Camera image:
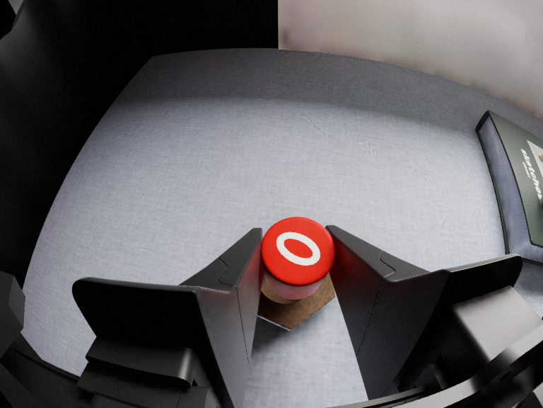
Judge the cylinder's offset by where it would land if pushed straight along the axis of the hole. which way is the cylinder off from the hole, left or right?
right

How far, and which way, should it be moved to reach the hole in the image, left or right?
4 mm left

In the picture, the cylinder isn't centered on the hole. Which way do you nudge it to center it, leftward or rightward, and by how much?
Leftward, 4 mm

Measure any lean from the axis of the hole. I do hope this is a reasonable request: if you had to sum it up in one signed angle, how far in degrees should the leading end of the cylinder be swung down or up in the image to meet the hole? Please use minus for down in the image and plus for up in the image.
+2°

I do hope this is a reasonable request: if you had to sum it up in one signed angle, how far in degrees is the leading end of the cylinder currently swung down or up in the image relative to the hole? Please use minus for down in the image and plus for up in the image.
-2°

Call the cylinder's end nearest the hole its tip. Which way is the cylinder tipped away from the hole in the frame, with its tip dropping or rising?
dropping
